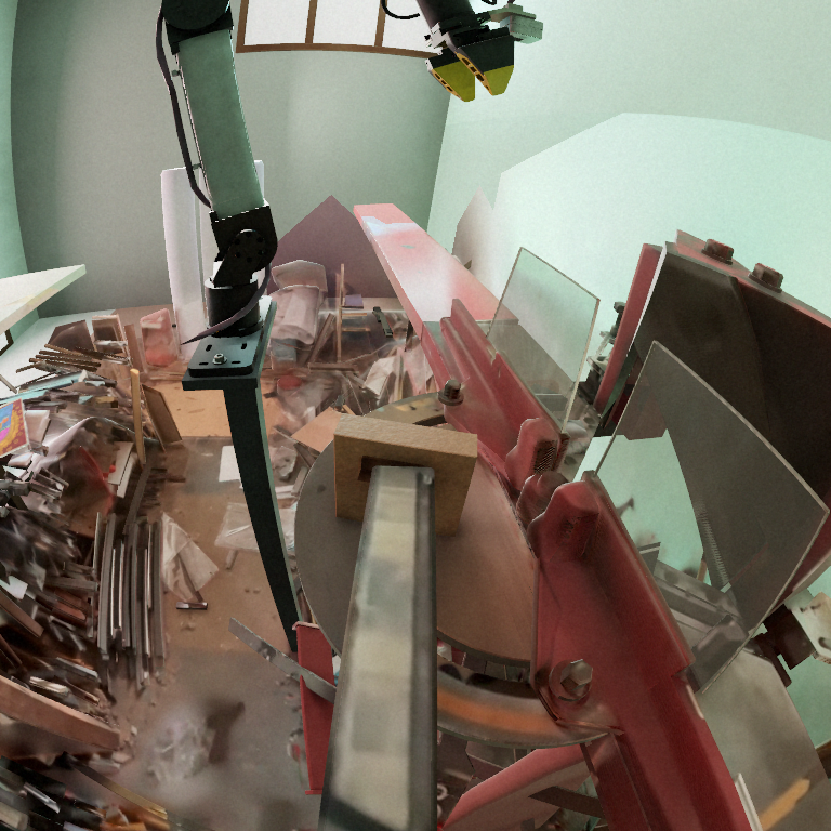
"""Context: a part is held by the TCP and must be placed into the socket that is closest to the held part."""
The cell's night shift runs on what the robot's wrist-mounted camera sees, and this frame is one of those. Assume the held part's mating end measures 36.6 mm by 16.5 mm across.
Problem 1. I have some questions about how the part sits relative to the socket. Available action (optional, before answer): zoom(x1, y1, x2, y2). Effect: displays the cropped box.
zoom(280, 390, 600, 710)
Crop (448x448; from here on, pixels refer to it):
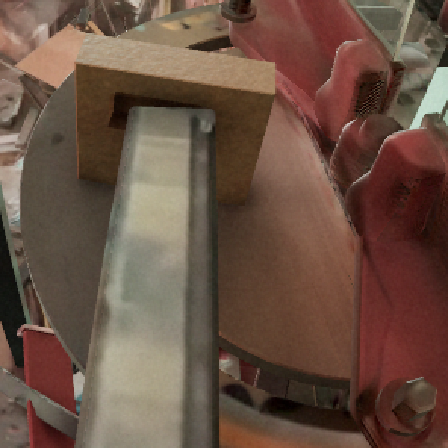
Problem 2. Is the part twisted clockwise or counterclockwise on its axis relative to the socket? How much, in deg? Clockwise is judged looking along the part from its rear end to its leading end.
counterclockwise, 2°
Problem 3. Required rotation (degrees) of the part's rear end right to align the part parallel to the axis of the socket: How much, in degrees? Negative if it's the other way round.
-8
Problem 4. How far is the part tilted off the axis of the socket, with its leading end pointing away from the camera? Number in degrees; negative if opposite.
5
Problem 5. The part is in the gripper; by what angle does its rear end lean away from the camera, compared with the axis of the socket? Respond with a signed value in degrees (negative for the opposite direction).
-5
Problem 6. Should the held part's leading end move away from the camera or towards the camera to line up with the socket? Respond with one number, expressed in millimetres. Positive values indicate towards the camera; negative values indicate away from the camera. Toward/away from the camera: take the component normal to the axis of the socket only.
-4
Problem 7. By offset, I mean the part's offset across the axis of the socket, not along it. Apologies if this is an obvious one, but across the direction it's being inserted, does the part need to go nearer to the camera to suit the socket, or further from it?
further
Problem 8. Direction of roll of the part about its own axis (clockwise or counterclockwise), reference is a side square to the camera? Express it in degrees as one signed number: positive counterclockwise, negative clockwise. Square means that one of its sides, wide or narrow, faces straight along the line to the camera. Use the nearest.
-4
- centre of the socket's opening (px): [156, 117]
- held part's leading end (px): [170, 123]
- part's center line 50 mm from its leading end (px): [173, 213]
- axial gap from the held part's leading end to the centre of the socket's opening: 5 mm
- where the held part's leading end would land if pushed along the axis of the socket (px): [172, 114]
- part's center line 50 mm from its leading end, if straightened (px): [151, 218]
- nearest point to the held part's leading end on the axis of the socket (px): [154, 126]
